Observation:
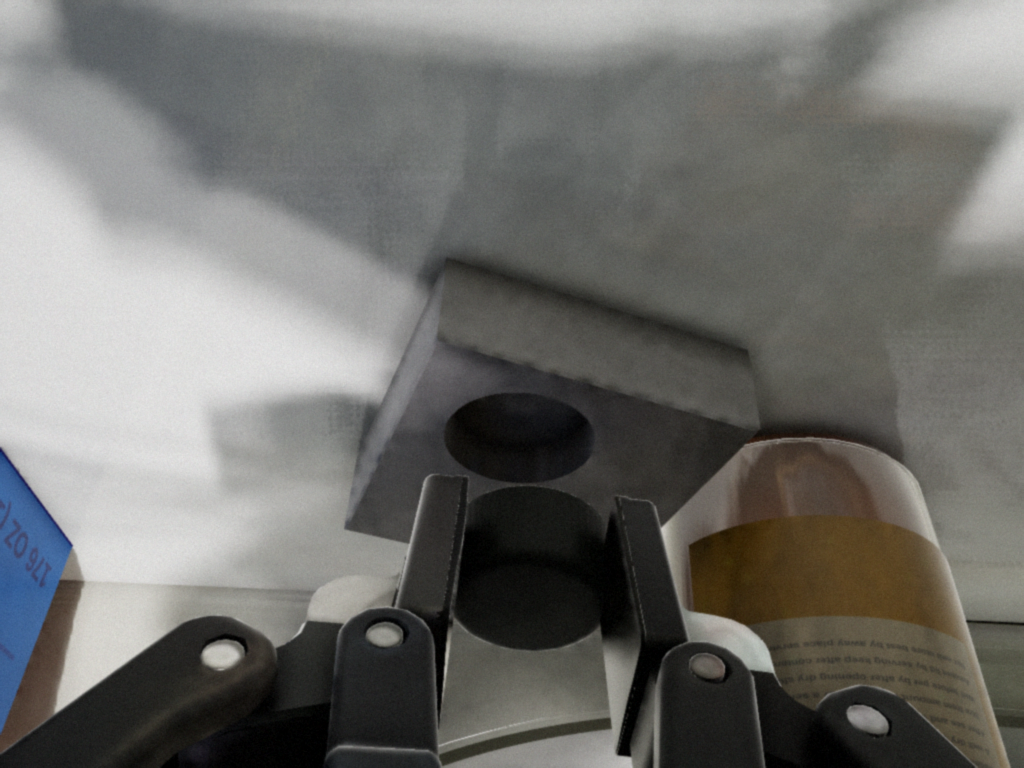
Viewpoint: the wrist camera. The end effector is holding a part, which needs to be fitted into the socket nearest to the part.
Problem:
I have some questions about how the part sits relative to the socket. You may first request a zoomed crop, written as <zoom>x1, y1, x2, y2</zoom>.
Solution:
<zoom>300, 350, 670, 720</zoom>
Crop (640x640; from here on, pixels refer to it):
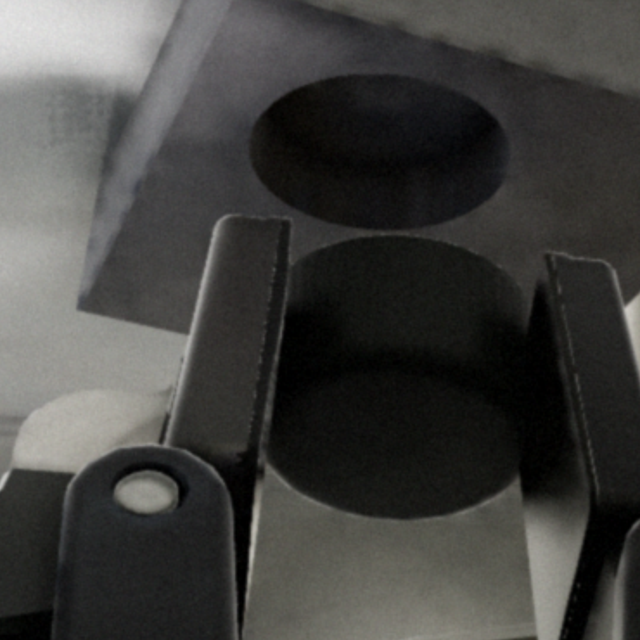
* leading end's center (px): (398, 326)
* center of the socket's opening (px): (379, 156)
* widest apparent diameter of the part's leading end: 275 px
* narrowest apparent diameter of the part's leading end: 177 px
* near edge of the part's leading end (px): (403, 232)
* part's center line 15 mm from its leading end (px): (392, 446)
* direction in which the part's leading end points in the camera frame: [0.05, -0.66, 0.75]
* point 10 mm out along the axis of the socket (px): (376, 230)
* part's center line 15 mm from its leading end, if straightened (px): (393, 459)
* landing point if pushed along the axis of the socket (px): (404, 156)
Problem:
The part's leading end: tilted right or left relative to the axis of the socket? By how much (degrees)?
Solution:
right, 1°
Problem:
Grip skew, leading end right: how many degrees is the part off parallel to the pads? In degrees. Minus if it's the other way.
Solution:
0
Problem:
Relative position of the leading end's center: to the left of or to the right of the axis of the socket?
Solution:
right
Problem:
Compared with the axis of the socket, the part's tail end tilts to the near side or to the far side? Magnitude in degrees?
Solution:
near side, 9°
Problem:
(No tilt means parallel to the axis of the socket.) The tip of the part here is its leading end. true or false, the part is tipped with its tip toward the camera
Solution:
false
